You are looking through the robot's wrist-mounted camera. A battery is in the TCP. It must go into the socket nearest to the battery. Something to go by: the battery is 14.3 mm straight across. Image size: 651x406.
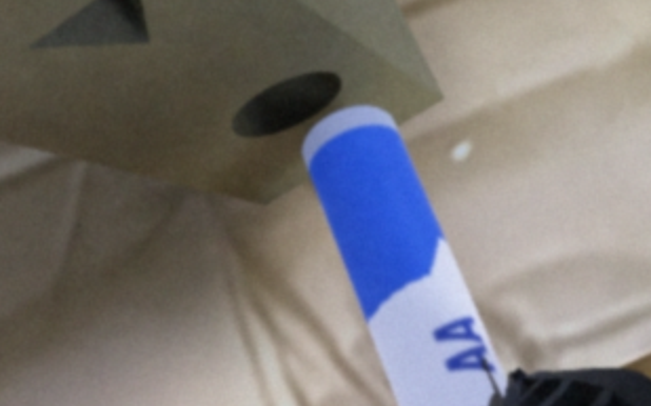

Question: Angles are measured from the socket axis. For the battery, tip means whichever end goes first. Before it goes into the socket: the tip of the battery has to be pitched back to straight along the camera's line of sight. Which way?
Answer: Toward the lens
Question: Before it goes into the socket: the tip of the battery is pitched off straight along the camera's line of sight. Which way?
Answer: Away from the lens
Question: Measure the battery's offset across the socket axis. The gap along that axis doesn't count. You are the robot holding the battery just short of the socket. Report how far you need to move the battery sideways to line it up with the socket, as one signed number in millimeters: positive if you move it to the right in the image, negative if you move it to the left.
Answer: -6.2 mm
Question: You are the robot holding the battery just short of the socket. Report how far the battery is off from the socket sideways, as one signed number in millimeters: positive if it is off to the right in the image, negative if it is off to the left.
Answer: +6.2 mm
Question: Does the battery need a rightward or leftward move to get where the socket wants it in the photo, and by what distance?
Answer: Leftward, 6.2 mm
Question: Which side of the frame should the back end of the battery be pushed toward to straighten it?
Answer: Right
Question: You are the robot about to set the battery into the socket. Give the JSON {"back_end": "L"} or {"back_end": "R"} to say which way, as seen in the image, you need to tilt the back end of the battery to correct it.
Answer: {"back_end": "R"}
